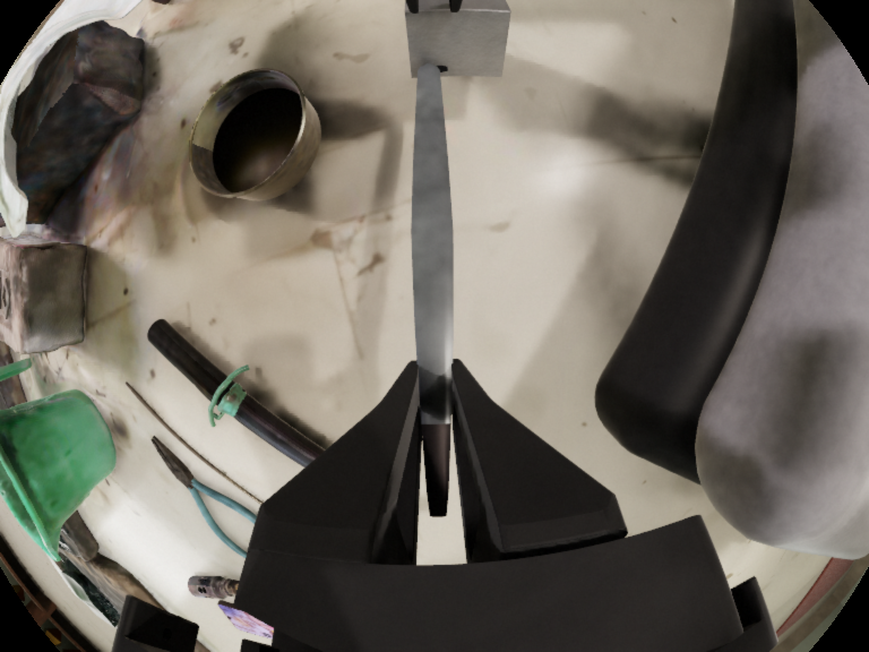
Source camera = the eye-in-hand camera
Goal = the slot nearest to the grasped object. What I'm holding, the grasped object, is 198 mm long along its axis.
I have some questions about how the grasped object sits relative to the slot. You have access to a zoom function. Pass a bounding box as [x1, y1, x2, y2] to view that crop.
[380, 20, 500, 140]
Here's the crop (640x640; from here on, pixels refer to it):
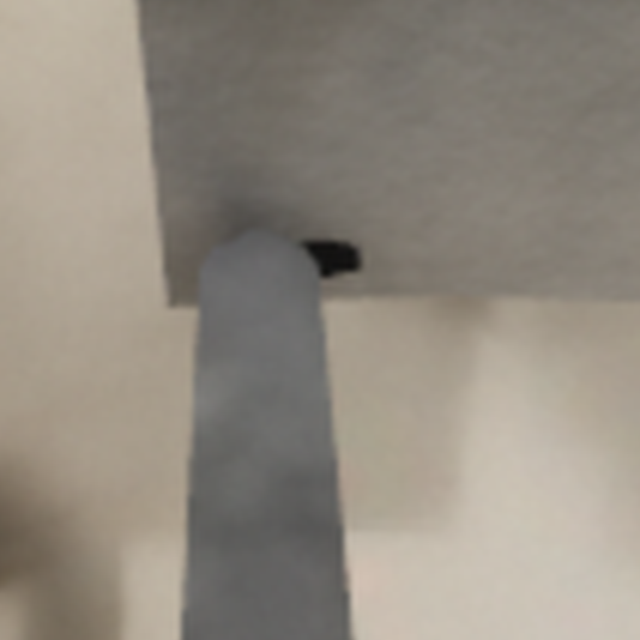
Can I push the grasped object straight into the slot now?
No. Swing the grasped object's back end 2 deg closer to the camera, pivoting on its leading end. Move the grasped object 0.4 cm right and 0.3 cm farther from the camera. Then slide it straight in.
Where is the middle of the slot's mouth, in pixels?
(296, 259)
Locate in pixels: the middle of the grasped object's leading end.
(258, 244)
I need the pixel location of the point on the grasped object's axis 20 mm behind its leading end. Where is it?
(261, 363)
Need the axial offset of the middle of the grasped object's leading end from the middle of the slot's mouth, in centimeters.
0.1
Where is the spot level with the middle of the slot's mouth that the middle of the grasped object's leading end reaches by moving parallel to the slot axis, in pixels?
(258, 239)
